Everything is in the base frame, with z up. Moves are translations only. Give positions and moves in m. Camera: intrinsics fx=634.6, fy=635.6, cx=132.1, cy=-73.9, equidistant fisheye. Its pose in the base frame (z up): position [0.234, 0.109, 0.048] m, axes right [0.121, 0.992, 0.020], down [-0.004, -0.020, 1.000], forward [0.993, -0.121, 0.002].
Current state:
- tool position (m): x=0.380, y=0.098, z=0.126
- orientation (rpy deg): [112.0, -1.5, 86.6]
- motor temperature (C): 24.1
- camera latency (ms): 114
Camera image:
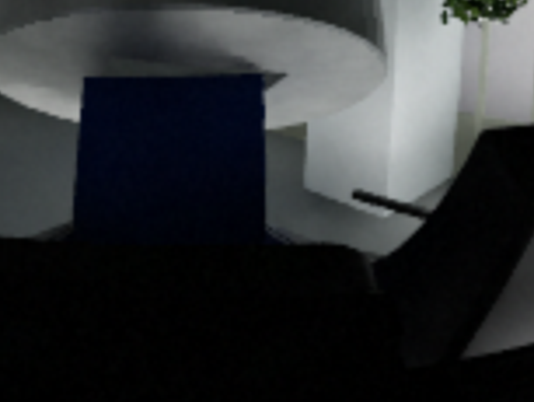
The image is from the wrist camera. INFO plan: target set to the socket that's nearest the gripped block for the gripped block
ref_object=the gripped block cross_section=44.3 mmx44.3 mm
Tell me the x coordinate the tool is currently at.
0.380
